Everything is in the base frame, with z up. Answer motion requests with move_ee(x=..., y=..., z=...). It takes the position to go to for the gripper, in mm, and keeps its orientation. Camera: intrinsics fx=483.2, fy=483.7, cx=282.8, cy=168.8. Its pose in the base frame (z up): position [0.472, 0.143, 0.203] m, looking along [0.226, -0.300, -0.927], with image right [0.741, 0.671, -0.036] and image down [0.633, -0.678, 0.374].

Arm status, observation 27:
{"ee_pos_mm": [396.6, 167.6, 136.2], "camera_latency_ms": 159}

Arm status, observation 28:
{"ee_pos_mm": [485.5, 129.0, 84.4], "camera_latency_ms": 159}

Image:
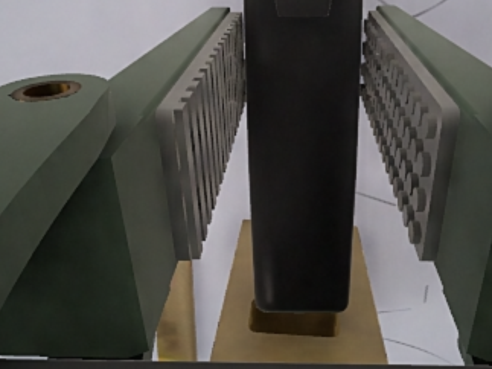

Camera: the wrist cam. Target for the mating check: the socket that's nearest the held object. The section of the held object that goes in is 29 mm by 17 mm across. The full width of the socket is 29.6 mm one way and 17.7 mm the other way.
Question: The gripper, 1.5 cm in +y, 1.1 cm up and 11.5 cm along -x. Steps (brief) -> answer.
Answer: Now at [485.5, 129.0, 84.4]
Move by [-115.0, 15.0, 11.0]
x: 485.5 - 115.0 = 370.5
y: 129.0 + 15.0 = 144.0
z: 84.4 + 11.0 = 95.4
Answer: move_ee(x=370.5, y=144.0, z=95.4)
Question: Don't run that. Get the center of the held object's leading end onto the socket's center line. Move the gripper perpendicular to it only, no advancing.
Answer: move_ee(x=484.1, y=127.9, z=82.8)
